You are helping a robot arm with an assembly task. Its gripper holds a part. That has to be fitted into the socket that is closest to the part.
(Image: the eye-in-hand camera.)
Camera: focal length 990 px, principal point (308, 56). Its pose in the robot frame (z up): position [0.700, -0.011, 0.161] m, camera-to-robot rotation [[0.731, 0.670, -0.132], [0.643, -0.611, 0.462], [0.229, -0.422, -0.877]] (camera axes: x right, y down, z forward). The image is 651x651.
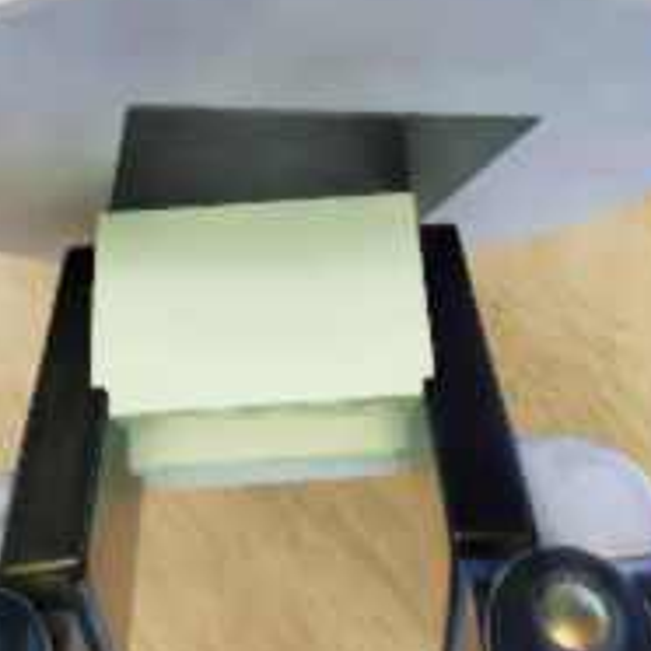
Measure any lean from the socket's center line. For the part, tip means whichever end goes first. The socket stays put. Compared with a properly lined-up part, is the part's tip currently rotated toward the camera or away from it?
The tip is rotated 2° away from the camera.
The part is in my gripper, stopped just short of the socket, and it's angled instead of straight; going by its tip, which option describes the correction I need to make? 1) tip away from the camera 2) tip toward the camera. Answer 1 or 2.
2
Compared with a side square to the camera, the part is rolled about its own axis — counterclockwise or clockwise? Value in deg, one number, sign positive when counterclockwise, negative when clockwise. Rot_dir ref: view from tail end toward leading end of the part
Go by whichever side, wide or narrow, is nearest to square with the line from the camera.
+3
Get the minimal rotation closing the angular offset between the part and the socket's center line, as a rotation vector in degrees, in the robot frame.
[1, 1, 0]
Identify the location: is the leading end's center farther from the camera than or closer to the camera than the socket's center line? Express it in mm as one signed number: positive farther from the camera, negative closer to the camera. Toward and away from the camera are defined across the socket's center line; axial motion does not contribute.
+14.9
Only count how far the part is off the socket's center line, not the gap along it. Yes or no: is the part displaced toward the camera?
No
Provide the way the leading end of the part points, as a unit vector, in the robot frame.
[-0.70, 0.71, -0.03]
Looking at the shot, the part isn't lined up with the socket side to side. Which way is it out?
Left
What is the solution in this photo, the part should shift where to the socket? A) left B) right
B
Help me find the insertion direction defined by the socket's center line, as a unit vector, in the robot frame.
[-0.71, 0.71, 0.00]
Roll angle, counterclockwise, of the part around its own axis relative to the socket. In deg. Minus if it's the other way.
+14
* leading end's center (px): (265, 246)
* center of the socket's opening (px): (299, 178)
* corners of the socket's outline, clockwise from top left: (127, 104), (546, 117), (414, 228), (105, 227)
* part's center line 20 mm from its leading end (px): (273, 433)
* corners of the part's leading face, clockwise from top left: (95, 213), (414, 191), (396, 272), (149, 289)
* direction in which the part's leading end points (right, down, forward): [-0.06, -0.89, 0.45]
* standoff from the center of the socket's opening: 3.0 mm
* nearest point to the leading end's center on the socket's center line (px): (301, 207)
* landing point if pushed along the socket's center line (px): (264, 220)
